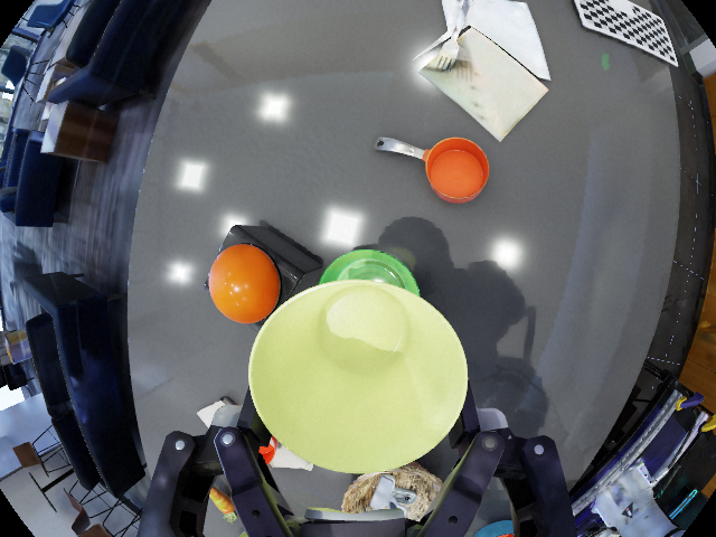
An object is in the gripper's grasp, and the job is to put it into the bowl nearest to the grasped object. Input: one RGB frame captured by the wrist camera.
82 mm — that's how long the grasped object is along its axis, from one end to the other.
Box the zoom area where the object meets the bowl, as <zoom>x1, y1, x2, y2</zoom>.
<zoom>250, 160, 530, 440</zoom>
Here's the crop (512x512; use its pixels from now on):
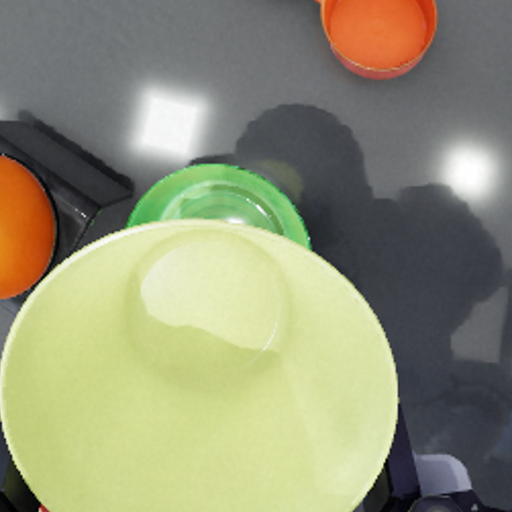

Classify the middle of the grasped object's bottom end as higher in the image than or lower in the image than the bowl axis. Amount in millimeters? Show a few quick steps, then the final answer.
Leading end at (206, 310), bowl at (214, 261)
Gap along the axis ≈ 146.1 mm
Pushed straight in, it lands at (242, 238)
Its miss has a component of 23.8 px toward the top of the picture
Scale that way ≈ 1.62 px/mm
Offset = 23.8 / 1.62 = 14.7 mm
So: higher, 14.7 mm

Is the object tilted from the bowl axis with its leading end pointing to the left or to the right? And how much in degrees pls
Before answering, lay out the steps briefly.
Leading end at (206, 310)
50 mm back along its center line: (201, 364)
If it were straight, that would be at (177, 369)
The difference has a component of 23.9 px to the right
At about 4.04 px/mm, that's 23.9 / 4.04 = 5.9 mm
Its back end leans asin(5.9 / 50) = 7° that way, so its leading end points to the left
So: left, 7°

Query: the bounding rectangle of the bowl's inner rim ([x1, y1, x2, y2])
[123, 165, 309, 349]

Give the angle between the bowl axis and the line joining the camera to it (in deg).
14°

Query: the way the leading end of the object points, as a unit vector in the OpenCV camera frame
[0.04, -0.06, 1.00]

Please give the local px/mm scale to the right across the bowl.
1.6
